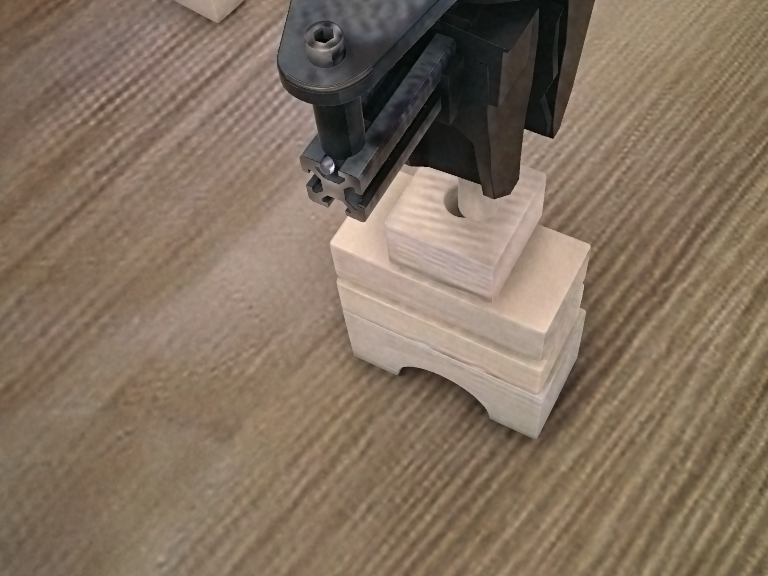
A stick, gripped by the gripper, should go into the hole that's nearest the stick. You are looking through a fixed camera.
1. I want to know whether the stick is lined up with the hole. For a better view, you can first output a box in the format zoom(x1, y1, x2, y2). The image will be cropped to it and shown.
zoom(410, 160, 540, 290)
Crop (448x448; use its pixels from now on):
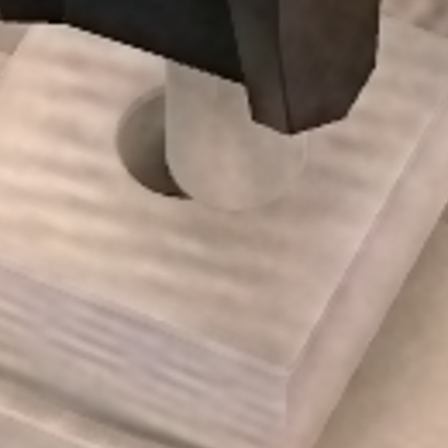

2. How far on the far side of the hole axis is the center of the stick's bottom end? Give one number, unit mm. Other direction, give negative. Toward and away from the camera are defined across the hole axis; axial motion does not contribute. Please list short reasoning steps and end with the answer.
Bottom at [235, 156], hole at [188, 137]
Gap along the axis ≈ 5.1 mm
Pushed straight in, it lands at [234, 201]
Its miss has a component of 63.8 px closer to the camera
Scale that way ≈ 11.89 px/mm
Offset = 63.8 / 11.89 = 5.4 mm
So: -5.4

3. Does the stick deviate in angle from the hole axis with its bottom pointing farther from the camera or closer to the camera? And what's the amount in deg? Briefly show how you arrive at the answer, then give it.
If it were straight, the stick would be seen about 36° from end-on
It's seen about 36° from end-on
Its rear end leans 36 - 36 = 0°
So: 0°

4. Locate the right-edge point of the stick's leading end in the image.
[305, 156]

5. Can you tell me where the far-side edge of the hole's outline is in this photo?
[189, 80]

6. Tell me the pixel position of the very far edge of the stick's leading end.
[235, 100]

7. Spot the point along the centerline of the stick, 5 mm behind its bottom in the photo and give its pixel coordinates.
[236, 110]

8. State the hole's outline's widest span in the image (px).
140 px

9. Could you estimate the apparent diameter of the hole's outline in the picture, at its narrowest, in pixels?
112 px

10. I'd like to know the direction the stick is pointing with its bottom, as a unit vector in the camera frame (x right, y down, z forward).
[0.07, 0.51, 0.86]

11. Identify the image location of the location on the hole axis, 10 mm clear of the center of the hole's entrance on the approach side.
[188, 46]

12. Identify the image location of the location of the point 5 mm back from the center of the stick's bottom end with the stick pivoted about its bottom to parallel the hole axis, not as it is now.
[236, 110]
